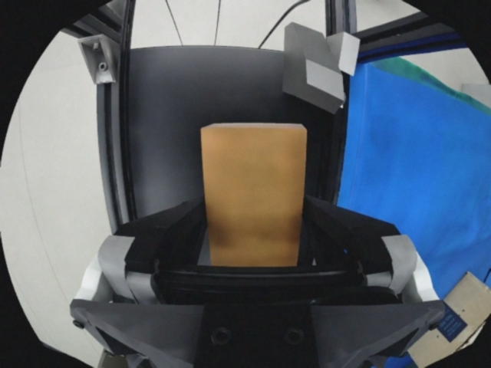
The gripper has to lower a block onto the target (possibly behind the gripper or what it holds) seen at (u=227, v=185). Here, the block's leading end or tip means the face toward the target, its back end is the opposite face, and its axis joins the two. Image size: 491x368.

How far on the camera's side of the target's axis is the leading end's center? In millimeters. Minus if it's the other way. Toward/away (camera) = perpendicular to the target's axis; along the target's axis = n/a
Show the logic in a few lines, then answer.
Leading end at (257, 194), target at (227, 185)
Gap along the axis ≈ 23.1 mm
Pushed straight on, it lands at (252, 184)
Its miss has a component of 7.0 px away from the camera
Scale that way ≈ 1.14 px/mm
Offset = 7.0 / 1.14 = 6.1 mm
Answer: -6.1
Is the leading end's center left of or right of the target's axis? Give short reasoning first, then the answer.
Leading end at (257, 194), target at (227, 185)
Gap along the axis ≈ 23.1 mm
Pushed straight on, it lands at (252, 184)
Its miss has a component of 24.6 px right
Scale that way ≈ 1.21 px/mm
Offset = 24.6 / 1.21 = 20.3 mm
Answer: Right
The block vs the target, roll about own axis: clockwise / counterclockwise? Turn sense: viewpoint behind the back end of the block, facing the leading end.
Counterclockwise
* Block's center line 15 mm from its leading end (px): (257, 202)
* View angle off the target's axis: 18°
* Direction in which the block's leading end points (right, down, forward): [0.03, -0.32, 0.95]
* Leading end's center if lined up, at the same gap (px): (228, 194)
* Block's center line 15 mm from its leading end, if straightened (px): (260, 201)
